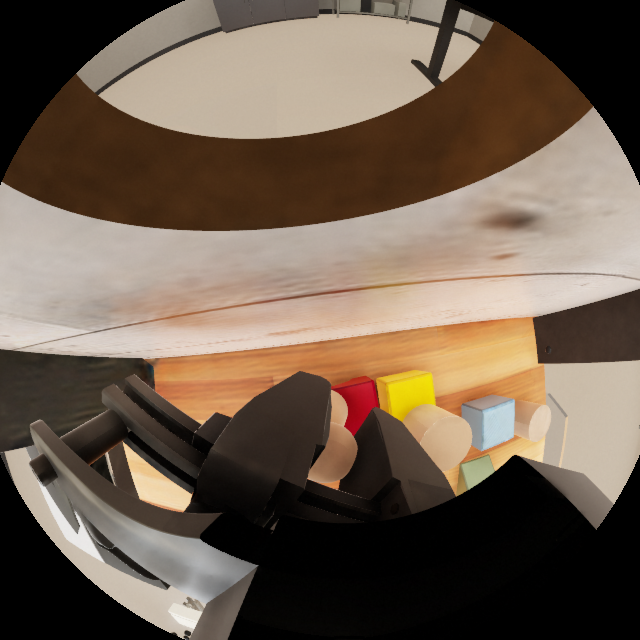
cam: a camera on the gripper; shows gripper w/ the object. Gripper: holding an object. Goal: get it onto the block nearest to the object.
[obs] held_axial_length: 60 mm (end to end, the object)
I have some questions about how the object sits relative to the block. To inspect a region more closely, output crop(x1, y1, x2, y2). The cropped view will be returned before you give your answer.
crop(210, 310, 440, 540)
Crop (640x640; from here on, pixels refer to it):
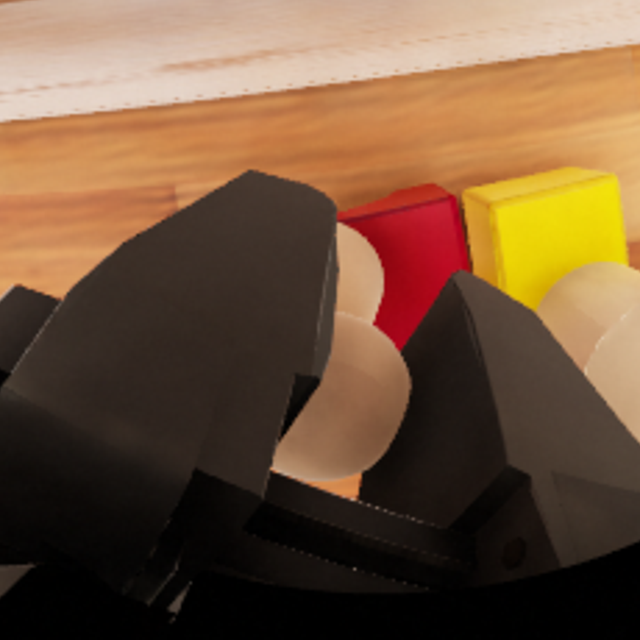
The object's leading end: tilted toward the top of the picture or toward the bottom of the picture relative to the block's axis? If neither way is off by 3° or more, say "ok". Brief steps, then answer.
Leading end at (317, 282)
50 mm back along its center line: (320, 394)
If it were straight, that would be at (307, 384)
The difference has a component of 10.5 px toward the bottom of the picture
At about 7.84 px/mm, that's 10.5 / 7.84 = 1.3 mm
Its rear end leans asin(1.3 / 50) = 1° that way, so its leading end points toward the top of the picture
So: ok
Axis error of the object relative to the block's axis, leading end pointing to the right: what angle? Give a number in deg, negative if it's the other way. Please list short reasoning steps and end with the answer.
Leading end at (317, 282)
50 mm back along its center line: (320, 394)
If it were straight, that would be at (307, 384)
The difference has a component of 13.6 px to the right
At about 8.94 px/mm, that's 13.6 / 8.94 = 1.5 mm
Its rear end leans asin(1.5 / 50) = 2° that way, so its leading end points to the left
So: -2
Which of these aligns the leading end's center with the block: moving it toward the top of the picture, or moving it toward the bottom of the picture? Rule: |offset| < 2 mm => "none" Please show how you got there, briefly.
Leading end at (317, 282), block at (318, 299)
Gap along the axis ≈ 5.4 mm
Pushed straight on, it lands at (318, 276)
Its miss has a component of 23.6 px toward the top of the picture
Scale that way ≈ 4.91 px/mm
Offset = 23.6 / 4.91 = 4.8 mm
So: down
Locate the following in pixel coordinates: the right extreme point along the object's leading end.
(383, 281)
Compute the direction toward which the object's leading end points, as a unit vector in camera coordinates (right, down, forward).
[0.01, 0.12, 0.99]
